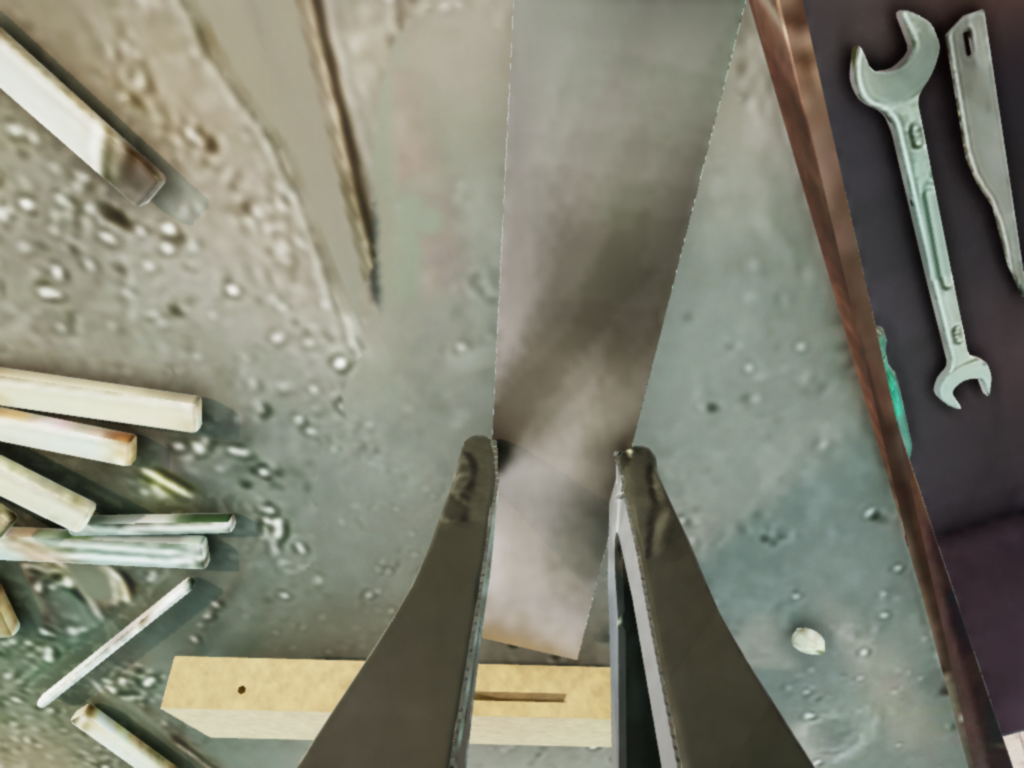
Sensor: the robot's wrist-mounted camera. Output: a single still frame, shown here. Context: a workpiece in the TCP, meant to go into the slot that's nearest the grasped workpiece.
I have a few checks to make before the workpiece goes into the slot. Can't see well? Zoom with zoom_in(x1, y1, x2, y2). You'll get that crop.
zoom_in(350, 388, 730, 768)
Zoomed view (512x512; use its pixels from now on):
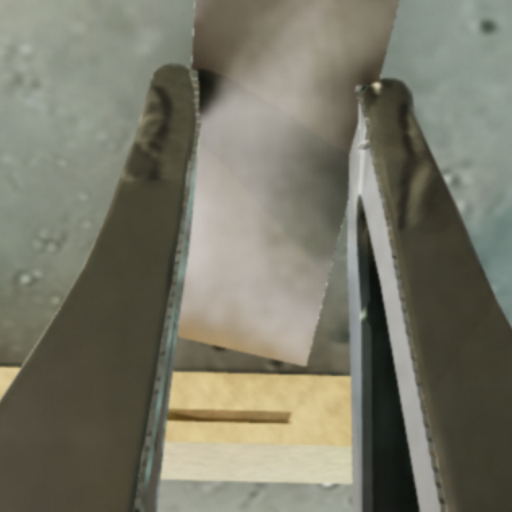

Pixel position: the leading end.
(242, 348)

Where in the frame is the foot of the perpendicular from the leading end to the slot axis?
(227, 404)

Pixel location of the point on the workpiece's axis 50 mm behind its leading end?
(266, 186)

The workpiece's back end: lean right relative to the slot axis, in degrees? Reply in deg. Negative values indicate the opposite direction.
+1.4

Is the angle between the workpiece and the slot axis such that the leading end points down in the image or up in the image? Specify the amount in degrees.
Down, 10.2 degrees

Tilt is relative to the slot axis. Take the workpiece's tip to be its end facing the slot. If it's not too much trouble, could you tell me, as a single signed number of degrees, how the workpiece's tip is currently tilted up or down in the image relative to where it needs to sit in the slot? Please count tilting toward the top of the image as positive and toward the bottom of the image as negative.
-10.2°

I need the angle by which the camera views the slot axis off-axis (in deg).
12.1 degrees

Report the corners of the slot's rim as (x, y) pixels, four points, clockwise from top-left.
(159, 408), (292, 411), (292, 424), (158, 420)

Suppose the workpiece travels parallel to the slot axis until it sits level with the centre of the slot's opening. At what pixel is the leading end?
(239, 363)

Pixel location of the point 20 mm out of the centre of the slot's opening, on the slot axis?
(230, 388)

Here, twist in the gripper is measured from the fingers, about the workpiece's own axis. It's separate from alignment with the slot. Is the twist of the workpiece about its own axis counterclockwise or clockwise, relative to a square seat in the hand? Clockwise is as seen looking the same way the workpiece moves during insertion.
Clockwise

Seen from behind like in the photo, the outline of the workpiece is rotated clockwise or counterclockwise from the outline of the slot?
clockwise

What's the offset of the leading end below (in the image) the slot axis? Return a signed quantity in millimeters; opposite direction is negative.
-9

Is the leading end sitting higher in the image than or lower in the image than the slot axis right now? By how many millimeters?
Higher, 9 mm

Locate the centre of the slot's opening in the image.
(225, 416)

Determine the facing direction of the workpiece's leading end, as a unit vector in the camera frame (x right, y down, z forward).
[-0.05, 0.71, 0.70]

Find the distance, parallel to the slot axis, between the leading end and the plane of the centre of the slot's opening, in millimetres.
Unclear when looking along the axis: about 5 to 25 mm. A look from the side would settle it.
